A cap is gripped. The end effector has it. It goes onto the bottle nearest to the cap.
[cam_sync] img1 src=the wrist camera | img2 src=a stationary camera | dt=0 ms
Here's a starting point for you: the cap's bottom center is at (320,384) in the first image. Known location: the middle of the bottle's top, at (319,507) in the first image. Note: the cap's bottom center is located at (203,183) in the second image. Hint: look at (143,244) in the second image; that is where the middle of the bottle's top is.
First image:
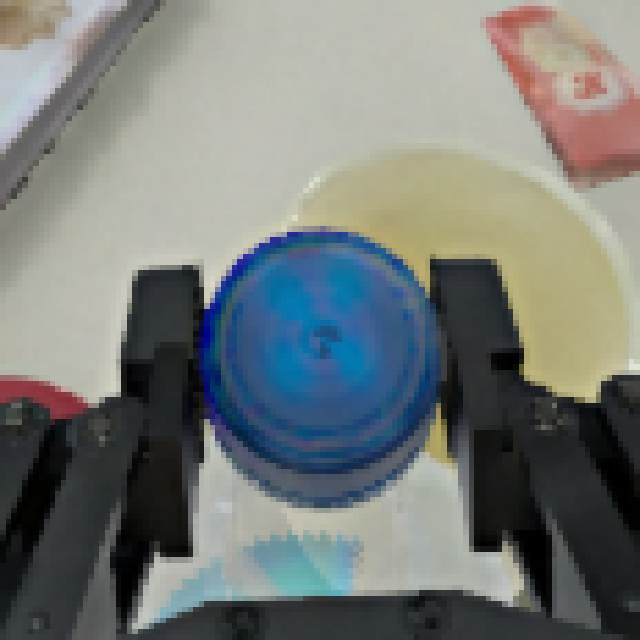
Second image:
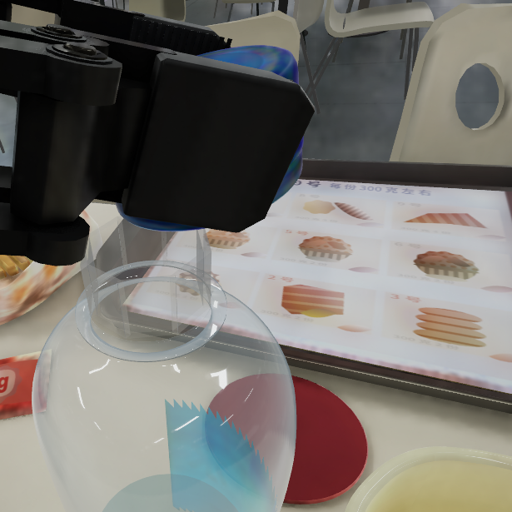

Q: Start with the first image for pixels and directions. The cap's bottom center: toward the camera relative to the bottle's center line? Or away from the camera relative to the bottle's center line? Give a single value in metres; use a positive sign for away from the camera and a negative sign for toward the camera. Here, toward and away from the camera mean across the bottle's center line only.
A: +0.0114
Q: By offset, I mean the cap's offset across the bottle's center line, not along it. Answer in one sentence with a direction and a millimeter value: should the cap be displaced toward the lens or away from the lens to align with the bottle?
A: It should be displaced 11.4 mm toward the lens.
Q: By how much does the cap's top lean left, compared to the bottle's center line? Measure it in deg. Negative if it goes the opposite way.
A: +1
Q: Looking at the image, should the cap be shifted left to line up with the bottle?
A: No
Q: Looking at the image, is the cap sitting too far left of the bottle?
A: Yes
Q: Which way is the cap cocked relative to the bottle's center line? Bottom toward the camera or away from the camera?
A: Away
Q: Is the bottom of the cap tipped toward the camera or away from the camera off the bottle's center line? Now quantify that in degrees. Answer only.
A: Away, 9 degrees
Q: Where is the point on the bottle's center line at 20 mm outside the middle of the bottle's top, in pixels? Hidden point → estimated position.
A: (324,438)
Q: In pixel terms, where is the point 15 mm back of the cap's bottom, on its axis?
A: (320,344)
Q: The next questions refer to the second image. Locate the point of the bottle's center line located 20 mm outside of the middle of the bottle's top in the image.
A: (133,141)
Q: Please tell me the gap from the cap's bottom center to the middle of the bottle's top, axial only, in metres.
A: 0.0109 m
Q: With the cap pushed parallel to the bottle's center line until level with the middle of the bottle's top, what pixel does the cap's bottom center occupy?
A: (203,236)
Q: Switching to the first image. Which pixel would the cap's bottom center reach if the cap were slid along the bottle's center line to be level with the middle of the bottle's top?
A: (318,422)
